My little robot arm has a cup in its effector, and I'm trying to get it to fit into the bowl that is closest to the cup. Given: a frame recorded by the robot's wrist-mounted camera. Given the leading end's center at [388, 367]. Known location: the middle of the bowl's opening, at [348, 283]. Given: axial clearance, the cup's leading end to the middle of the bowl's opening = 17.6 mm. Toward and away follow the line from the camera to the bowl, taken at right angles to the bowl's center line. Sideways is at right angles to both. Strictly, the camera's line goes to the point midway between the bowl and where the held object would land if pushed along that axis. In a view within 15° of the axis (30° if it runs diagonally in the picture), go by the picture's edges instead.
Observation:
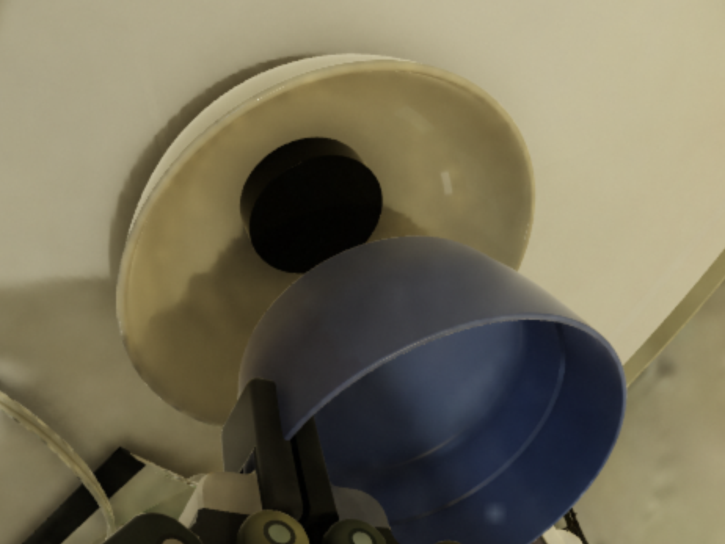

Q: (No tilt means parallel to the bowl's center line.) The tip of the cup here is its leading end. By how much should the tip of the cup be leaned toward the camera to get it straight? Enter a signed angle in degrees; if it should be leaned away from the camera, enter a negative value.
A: 12.0°

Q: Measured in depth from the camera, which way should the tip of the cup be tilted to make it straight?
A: Toward the camera

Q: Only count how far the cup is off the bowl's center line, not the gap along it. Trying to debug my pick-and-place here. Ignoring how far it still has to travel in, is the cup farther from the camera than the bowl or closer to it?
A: Farther

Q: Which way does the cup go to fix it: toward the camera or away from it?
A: Toward the camera, 23.8 mm.

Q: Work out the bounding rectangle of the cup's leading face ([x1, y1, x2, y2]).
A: [238, 233, 518, 470]

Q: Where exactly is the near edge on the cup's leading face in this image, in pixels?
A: [322, 258]

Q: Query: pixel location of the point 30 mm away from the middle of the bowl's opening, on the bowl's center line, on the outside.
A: [390, 352]

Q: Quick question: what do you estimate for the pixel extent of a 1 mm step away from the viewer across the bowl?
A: 2.2

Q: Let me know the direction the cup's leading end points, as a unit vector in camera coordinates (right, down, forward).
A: [-0.33, -0.35, 0.88]

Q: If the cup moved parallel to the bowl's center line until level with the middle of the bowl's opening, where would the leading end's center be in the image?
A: [365, 330]
